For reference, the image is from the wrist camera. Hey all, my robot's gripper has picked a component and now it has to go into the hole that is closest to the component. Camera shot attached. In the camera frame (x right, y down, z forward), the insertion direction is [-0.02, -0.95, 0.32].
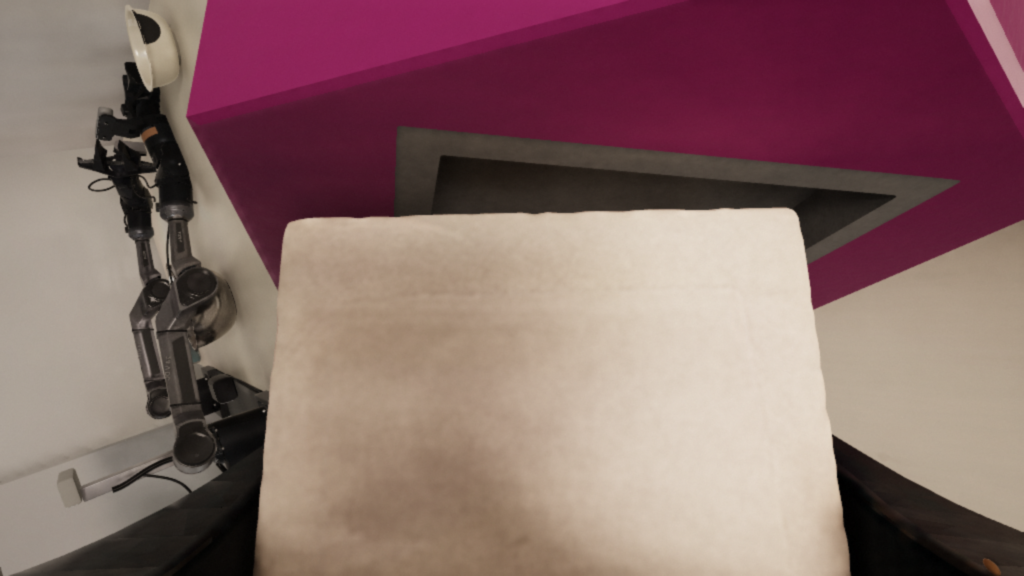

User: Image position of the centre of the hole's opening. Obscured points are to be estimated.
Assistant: (604, 264)
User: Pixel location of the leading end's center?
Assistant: (534, 279)
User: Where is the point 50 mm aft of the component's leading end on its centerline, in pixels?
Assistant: (542, 521)
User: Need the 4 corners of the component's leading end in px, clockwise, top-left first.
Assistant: (283, 217), (800, 204), (672, 313), (391, 319)
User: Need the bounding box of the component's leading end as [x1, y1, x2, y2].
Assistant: [283, 204, 800, 319]
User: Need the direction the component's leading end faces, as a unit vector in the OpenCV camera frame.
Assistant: [-0.02, -0.97, 0.25]
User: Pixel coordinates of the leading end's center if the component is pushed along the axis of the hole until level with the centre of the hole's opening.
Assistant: (534, 262)
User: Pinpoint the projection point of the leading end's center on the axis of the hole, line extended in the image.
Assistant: (605, 281)
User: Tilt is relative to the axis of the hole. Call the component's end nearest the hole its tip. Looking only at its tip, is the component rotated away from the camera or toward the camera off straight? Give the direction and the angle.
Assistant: Toward the camera, 4°
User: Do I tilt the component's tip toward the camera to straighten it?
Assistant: No.
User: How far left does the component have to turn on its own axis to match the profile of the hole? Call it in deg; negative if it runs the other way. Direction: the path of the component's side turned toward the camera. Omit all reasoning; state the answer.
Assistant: -12
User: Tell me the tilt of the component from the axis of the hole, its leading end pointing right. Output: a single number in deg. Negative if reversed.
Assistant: 0
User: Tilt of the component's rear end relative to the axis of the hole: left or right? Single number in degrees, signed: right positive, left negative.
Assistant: 0
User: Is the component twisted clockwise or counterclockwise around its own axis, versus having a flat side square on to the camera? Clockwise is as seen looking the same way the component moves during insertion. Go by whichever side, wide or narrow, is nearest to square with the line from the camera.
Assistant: Clockwise
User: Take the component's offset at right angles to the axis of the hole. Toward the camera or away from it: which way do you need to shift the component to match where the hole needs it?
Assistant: Away
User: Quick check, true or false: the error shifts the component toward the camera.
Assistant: True
